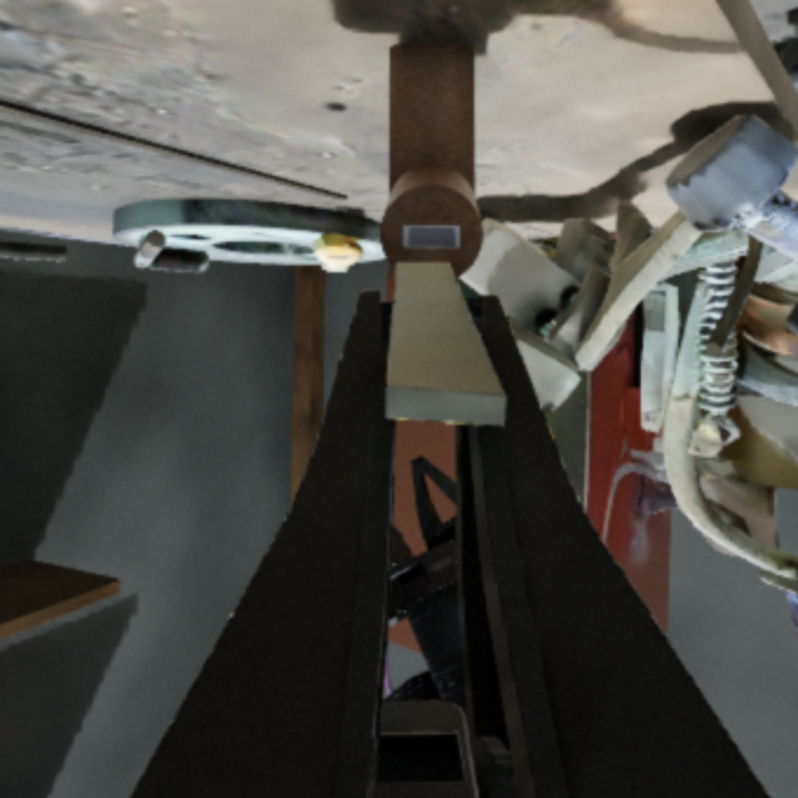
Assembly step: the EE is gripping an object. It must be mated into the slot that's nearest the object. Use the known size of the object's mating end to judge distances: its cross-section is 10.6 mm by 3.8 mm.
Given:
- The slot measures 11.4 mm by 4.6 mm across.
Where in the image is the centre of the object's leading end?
(422, 272)
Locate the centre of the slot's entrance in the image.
(431, 236)
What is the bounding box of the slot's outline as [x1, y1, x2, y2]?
[406, 226, 456, 246]
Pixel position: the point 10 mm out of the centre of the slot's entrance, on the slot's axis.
(431, 248)
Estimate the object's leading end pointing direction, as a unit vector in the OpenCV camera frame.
[-0.05, -0.29, 0.96]
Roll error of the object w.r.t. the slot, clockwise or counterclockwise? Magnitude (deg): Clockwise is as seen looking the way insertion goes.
clockwise, 1°
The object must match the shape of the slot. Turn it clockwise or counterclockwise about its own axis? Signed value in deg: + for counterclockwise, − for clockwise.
1
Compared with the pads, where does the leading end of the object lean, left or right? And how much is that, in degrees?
left, 1°
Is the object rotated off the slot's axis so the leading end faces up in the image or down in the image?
down
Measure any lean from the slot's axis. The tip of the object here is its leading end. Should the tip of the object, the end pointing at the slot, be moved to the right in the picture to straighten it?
Yes
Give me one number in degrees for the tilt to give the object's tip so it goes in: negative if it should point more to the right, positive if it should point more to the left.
-3°
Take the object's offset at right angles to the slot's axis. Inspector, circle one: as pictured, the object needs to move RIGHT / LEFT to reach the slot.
Right
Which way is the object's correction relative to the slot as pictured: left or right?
Right
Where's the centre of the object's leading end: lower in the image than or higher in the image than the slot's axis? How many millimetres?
higher, 3 mm
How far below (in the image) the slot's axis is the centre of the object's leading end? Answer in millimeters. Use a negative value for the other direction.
-3
